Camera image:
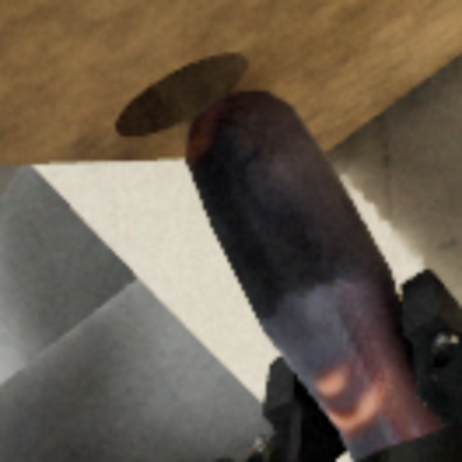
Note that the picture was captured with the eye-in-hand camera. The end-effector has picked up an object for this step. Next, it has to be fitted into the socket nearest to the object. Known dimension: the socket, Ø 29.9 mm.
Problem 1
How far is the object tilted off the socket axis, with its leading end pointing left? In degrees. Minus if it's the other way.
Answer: -1

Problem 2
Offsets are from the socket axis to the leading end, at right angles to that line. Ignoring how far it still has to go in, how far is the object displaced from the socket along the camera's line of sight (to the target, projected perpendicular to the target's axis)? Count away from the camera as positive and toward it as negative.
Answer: +13.4 mm

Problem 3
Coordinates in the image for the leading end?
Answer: (221, 103)

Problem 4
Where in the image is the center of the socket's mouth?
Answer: (182, 96)

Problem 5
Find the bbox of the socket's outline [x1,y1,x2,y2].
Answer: [115, 52, 248, 137]

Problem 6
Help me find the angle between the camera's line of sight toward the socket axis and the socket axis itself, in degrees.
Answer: 71 degrees

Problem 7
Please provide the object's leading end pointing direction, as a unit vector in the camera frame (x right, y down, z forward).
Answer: [-0.46, -0.81, 0.36]

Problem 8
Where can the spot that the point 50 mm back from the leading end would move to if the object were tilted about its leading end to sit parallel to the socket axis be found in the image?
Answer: (338, 309)

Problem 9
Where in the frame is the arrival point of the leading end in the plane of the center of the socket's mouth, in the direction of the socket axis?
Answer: (219, 99)
